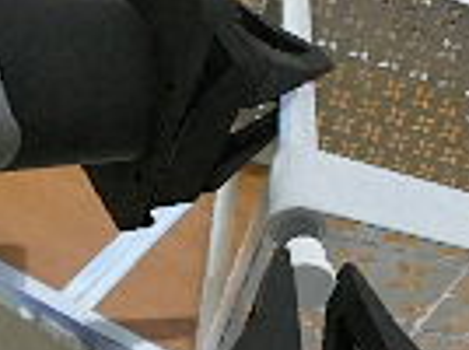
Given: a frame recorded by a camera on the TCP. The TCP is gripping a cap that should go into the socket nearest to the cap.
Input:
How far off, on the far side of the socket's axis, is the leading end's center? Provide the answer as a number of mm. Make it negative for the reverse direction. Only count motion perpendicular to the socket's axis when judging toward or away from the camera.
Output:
1
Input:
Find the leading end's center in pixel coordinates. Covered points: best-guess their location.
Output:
(303, 251)
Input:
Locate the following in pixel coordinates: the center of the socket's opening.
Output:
(297, 230)
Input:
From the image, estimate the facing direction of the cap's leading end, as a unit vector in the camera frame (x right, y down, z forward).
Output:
[-0.05, -0.60, 0.80]
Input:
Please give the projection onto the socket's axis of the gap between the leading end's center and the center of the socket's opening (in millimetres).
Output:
9 mm
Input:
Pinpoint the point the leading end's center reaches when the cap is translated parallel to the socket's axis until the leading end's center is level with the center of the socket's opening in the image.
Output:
(303, 232)
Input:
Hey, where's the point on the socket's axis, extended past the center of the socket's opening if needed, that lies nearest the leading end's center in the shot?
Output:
(297, 250)
